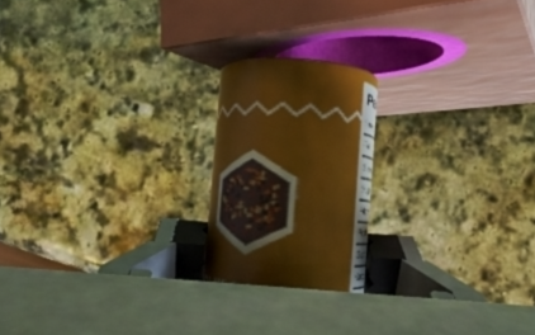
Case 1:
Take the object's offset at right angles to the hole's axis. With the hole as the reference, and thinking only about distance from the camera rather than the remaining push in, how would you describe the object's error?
Closer to the camera than the target

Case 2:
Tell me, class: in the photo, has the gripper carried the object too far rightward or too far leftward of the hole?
It has carried it too far leftward.

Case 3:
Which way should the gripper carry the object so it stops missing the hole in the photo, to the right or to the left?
It should carry it to the right.

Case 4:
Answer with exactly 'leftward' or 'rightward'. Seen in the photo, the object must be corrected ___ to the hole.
rightward

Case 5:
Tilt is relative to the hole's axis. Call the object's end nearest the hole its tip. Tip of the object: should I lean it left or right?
Left.

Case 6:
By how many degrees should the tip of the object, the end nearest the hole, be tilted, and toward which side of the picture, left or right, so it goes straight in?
5° to the left

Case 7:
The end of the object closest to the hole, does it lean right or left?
It leans right.
